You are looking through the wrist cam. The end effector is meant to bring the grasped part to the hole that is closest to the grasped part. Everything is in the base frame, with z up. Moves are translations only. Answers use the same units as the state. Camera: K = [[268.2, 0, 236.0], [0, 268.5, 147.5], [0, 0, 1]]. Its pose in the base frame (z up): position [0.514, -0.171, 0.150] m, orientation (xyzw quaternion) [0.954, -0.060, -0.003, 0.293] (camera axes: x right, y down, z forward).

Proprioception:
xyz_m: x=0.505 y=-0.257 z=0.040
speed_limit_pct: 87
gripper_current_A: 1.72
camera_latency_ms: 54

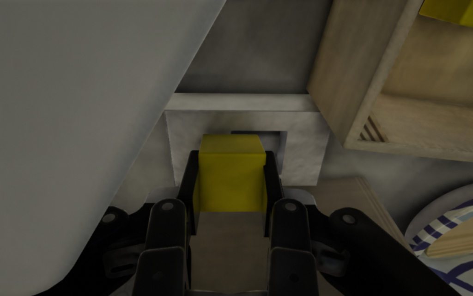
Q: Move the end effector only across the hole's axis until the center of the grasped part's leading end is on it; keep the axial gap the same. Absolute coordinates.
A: x=0.521 y=-0.260 z=0.040

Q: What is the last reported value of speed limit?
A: 87%

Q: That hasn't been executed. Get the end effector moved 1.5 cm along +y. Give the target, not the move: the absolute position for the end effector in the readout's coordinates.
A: x=0.505 y=-0.242 z=0.040
